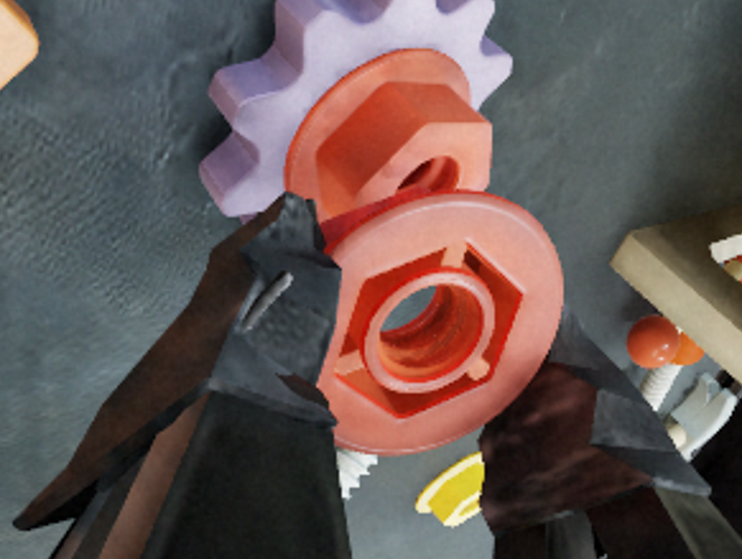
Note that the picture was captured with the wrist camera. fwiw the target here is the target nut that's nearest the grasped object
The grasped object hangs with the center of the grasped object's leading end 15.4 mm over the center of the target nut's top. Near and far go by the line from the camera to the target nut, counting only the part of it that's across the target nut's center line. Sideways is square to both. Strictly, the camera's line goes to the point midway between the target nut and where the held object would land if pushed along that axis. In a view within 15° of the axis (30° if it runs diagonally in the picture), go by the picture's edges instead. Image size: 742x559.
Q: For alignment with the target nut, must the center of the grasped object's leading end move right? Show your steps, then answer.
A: Leading end at [390, 285], target nut at [426, 191]
Gap along the axis ≈ 15.4 mm
Pushed straight on, it lands at [326, 208]
Its miss has a component of 85.7 px left
Scale that way ≈ 7.08 px/mm
Offset = 85.7 / 7.08 = 12.1 mm
Final answer: Yes
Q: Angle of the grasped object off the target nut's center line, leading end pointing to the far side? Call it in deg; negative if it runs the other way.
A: 24
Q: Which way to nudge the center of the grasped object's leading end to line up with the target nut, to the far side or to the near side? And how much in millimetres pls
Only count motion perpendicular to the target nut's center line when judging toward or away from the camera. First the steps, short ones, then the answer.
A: Leading end at [390, 285], target nut at [426, 191]
Gap along the axis ≈ 15.4 mm
Pushed straight on, it lands at [326, 208]
Its miss has a component of 53.5 px to the near side
Scale that way ≈ 4.0 px/mm
Offset = 53.5 / 4.0 = 13.4 mm
Final answer: Far side, 13.4 mm
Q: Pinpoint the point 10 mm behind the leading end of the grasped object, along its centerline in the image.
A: [423, 325]
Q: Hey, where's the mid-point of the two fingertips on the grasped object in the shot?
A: [424, 256]
